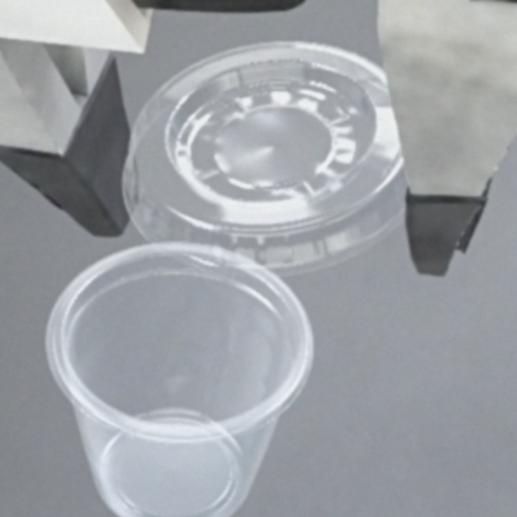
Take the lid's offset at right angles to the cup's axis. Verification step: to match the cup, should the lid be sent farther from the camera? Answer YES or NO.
NO
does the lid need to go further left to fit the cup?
yes
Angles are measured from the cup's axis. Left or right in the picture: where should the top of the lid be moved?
Right
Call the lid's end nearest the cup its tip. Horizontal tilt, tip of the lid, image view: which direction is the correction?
Left
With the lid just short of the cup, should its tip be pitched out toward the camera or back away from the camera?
Back away from the camera
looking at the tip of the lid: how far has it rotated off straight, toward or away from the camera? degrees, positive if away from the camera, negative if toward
-2°
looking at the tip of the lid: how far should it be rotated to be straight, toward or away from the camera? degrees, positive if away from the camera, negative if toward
+2°
